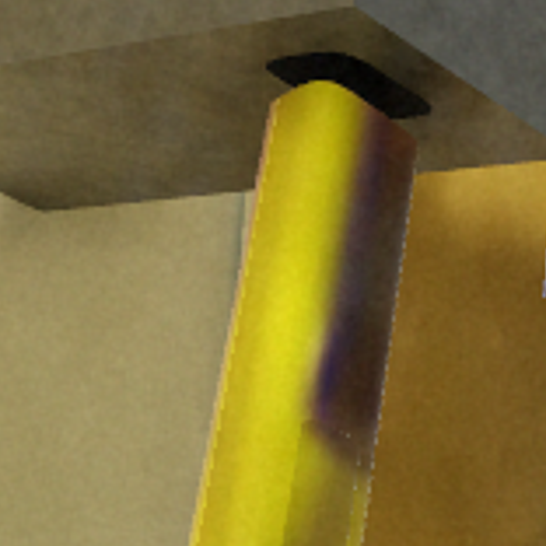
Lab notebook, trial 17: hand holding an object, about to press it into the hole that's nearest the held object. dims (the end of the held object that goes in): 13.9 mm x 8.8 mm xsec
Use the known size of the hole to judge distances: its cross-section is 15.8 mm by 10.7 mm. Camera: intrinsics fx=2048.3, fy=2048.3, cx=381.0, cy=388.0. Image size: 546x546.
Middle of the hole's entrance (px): x=349, y=88
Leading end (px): x=347, y=110
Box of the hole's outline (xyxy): [251, 47, 445, 124]
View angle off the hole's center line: 69°
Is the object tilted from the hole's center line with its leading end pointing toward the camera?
No
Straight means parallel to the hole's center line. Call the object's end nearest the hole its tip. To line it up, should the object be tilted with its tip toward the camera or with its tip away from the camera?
Tilt it 15° with its tip toward the camera.
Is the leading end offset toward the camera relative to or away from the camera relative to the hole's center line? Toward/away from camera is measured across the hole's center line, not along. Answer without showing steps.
Away
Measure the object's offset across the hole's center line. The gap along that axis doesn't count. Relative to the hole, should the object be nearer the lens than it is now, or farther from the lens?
Nearer
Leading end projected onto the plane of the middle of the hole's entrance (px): x=349, y=97
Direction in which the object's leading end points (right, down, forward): [0.13, -0.88, 0.47]
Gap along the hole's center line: 0.13 cm
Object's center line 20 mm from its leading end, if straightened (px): x=315, y=316
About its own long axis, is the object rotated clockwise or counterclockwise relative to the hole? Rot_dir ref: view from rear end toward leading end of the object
Counterclockwise
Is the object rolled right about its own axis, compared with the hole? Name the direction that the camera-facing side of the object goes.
No
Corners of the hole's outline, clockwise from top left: x=251, y=61, x=344, y=47, x=445, y=113, x=354, y=124
